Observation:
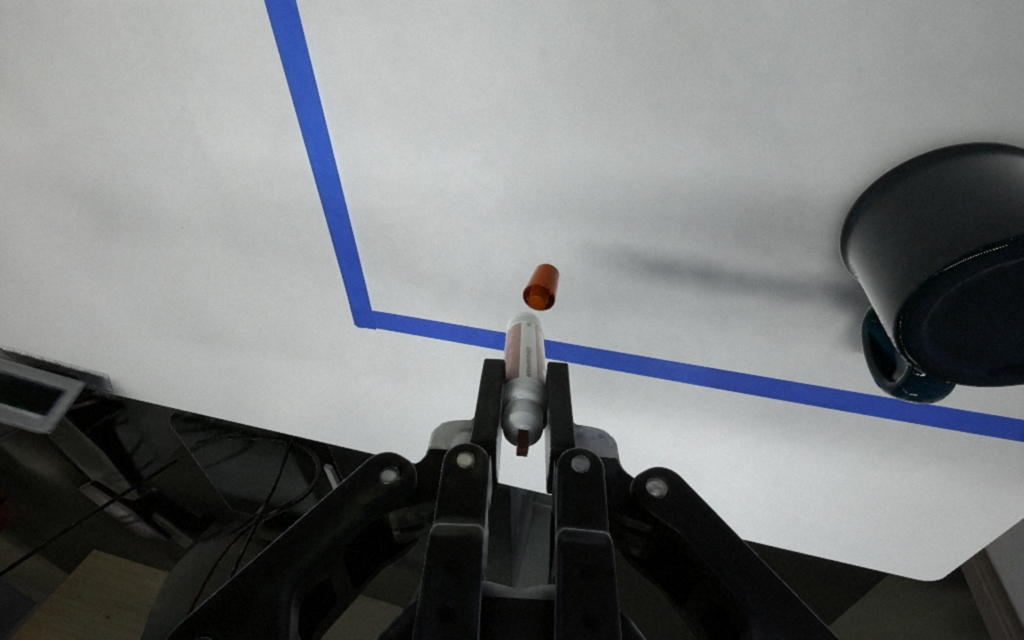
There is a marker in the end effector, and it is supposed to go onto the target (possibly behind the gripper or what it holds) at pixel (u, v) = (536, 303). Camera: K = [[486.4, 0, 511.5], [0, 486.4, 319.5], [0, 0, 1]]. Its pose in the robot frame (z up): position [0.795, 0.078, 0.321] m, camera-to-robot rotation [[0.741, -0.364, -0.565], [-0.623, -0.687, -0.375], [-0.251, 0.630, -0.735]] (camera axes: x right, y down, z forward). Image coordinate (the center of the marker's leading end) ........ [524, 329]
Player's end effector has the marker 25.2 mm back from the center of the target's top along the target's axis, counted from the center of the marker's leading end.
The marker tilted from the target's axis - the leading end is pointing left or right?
Left

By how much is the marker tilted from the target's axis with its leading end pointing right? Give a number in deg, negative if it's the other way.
-5.5

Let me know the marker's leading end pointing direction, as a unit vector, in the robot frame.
[-0.42, -0.19, -0.89]

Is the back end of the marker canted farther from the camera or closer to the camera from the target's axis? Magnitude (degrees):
26.7 degrees closer

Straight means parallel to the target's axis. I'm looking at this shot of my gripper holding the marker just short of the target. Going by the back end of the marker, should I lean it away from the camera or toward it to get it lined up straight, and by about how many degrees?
Away from the camera, 26.7°

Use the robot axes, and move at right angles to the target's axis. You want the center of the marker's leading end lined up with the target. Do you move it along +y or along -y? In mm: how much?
3.0 mm -y

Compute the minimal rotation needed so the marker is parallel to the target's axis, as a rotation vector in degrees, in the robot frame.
[11, -25, 0]

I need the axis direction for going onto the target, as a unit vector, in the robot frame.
[0.00, 0.00, -1.00]

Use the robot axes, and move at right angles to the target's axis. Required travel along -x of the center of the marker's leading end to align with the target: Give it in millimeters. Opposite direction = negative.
+1.8
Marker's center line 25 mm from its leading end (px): [524, 345]
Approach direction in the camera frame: [0.25, -0.63, 0.74]
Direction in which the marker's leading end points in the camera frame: [0.03, -0.28, 0.96]
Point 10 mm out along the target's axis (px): [532, 315]
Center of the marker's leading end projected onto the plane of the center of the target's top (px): [535, 298]
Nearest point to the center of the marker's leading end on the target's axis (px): [525, 334]
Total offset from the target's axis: 3.5 mm
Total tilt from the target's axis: 27.2 degrees
